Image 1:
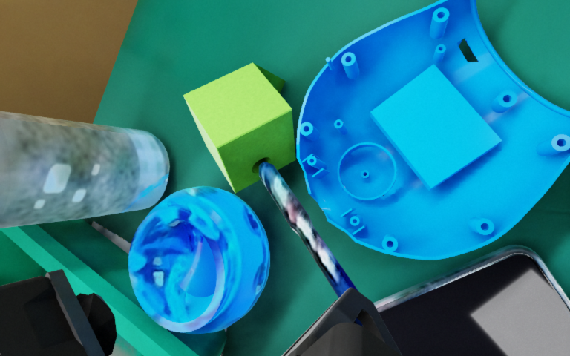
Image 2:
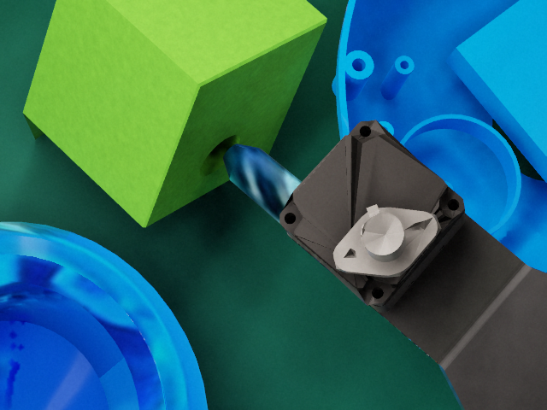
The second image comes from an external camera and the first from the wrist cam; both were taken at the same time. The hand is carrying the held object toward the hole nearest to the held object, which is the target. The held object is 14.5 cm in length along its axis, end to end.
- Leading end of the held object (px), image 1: [262, 164]
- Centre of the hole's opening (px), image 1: [261, 165]
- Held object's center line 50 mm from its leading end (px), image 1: [299, 220]
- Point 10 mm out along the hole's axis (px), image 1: [268, 175]
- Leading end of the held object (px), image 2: [230, 151]
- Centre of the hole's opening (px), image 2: [219, 155]
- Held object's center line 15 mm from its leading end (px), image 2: [268, 184]
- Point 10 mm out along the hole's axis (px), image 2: [245, 178]
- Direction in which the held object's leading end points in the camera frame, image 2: [-0.70, -0.59, 0.41]
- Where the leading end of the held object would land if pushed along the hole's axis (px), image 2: [224, 145]
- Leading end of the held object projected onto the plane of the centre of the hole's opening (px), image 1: [260, 162]
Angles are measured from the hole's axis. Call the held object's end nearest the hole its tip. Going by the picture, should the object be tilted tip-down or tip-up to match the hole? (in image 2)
tip-up
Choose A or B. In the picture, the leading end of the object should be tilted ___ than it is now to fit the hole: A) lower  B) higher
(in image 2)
B
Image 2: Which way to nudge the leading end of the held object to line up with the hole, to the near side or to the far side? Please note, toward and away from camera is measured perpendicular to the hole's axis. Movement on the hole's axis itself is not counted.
Far side
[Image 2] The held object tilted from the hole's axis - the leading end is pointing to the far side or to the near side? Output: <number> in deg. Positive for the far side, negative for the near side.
6
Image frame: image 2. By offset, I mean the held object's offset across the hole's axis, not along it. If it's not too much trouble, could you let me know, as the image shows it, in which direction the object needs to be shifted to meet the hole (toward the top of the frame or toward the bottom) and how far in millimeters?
Toward the bottom of the frame, 2.7 mm
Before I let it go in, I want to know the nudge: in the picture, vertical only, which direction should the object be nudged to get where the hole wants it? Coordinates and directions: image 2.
Down
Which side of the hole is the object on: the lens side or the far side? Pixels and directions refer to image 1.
the lens side
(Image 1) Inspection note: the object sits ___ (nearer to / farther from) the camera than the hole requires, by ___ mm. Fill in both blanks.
Nearer to, 3.8 mm
